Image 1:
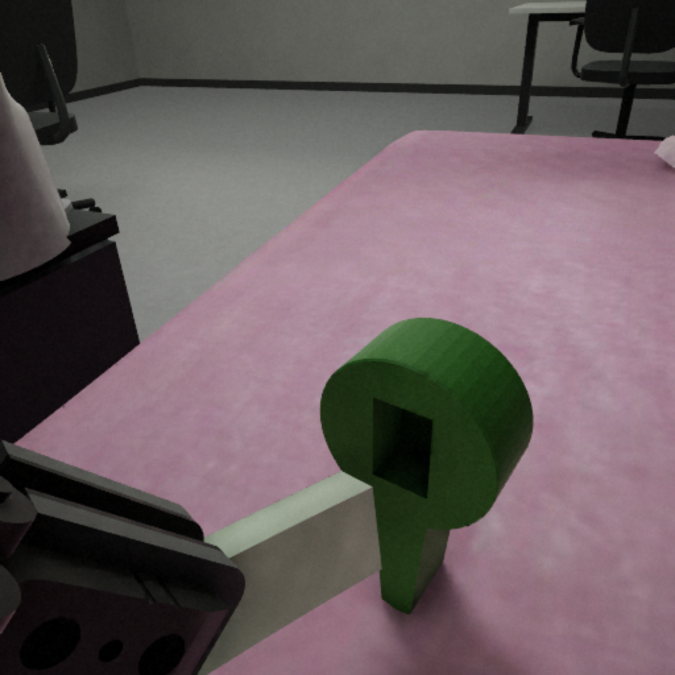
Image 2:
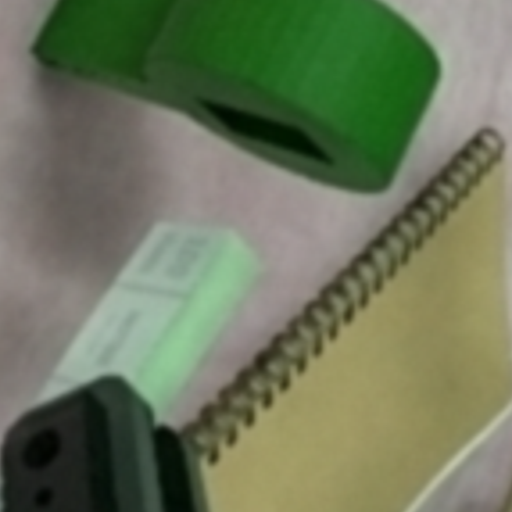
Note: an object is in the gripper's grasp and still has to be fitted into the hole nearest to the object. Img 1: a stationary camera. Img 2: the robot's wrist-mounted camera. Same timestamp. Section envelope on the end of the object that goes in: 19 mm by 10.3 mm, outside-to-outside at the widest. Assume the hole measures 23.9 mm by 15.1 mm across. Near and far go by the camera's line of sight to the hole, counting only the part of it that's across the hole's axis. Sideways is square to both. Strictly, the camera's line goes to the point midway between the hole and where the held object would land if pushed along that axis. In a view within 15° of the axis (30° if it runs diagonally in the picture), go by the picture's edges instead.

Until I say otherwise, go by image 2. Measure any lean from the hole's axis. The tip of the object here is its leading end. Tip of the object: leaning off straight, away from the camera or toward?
Away

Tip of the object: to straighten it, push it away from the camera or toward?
Toward

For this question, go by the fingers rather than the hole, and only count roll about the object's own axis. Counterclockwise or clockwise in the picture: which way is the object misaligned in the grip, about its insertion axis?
counterclockwise

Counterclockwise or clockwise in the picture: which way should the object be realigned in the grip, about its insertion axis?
clockwise

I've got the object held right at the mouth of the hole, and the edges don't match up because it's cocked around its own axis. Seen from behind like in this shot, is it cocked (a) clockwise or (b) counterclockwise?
b

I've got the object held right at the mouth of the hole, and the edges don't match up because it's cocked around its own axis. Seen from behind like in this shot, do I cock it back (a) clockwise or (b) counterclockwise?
a

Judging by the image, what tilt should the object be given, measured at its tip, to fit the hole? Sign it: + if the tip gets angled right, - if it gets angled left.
-5°

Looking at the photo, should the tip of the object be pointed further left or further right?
It should be pointed further left.

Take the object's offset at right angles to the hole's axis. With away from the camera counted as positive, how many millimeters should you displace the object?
-3.3 mm

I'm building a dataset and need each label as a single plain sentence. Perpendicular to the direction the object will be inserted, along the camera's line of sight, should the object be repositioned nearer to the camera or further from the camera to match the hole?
It should be repositioned nearer to the camera.
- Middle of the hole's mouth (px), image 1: (400, 449)
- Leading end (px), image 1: (361, 519)
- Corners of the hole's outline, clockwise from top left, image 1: (372, 397), (432, 420), (427, 499), (372, 474)
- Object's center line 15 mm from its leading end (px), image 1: (302, 553)
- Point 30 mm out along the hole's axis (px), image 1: (325, 536)
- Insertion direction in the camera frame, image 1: [0.57, -0.44, 0.70]
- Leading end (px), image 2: (208, 243)
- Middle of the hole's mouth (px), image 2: (264, 130)
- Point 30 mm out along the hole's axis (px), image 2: (185, 287)
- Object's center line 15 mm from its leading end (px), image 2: (164, 313)
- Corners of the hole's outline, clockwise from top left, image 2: (190, 95), (301, 128), (338, 166), (232, 132)
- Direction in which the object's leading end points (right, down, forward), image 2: [0.48, -0.79, 0.38]
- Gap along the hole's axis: 21.3 mm
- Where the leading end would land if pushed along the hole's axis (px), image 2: (263, 135)
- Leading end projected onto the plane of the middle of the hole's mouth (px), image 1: (410, 459)
